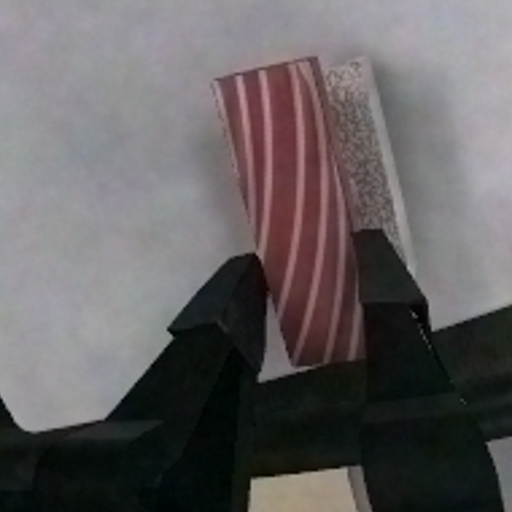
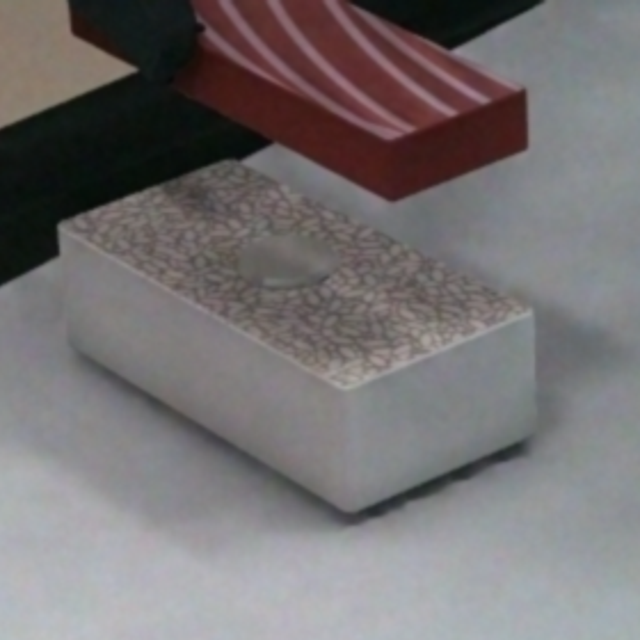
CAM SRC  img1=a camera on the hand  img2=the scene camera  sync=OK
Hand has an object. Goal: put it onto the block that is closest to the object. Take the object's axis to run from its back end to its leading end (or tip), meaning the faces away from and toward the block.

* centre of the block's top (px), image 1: (329, 194)
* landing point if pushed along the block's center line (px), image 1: (328, 181)

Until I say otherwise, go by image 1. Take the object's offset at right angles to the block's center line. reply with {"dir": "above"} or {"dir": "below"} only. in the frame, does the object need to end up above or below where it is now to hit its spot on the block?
{"dir": "below"}

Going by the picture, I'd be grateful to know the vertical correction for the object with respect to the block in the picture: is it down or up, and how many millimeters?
Down, 3.8 mm
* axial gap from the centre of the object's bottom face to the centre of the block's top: 28.4 mm
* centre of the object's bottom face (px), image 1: (308, 212)
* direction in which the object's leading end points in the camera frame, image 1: [0.25, -0.19, 0.95]
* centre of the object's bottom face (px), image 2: (290, 90)

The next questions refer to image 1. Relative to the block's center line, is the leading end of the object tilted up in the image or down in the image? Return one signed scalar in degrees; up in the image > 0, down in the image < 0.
-1.1

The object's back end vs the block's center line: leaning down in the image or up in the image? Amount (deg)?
up, 1.1 degrees
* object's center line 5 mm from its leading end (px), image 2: (289, 59)

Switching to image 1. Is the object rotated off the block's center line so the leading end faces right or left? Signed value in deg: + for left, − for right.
0.6
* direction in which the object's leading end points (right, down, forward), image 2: [0.06, 0.87, 0.49]

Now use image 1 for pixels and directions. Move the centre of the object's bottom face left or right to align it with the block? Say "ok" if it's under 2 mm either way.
ok
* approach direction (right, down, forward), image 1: [0.26, -0.20, 0.94]
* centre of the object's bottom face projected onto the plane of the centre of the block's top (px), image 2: (299, 266)
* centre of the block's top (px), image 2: (286, 256)
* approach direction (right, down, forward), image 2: [0.05, 0.88, 0.47]
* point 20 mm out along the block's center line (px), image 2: (280, 133)
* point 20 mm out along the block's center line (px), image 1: (316, 216)
